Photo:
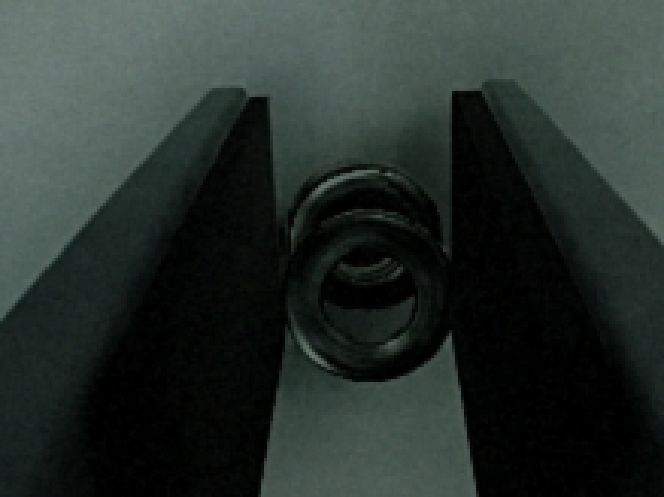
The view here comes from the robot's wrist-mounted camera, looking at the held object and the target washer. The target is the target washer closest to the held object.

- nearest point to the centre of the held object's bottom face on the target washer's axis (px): [362, 276]
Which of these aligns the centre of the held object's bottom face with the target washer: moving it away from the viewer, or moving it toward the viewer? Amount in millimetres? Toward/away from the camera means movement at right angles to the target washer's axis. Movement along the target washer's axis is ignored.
toward, 2.3 mm
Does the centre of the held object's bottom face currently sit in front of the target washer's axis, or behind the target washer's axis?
behind
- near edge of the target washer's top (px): [369, 165]
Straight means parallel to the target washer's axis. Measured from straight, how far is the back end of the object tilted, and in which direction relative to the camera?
10.3°, toward the camera
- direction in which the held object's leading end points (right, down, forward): [-0.02, -0.09, 1.00]
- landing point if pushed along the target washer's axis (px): [371, 258]
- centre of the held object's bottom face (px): [369, 295]
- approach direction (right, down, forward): [-0.01, -0.26, 0.96]
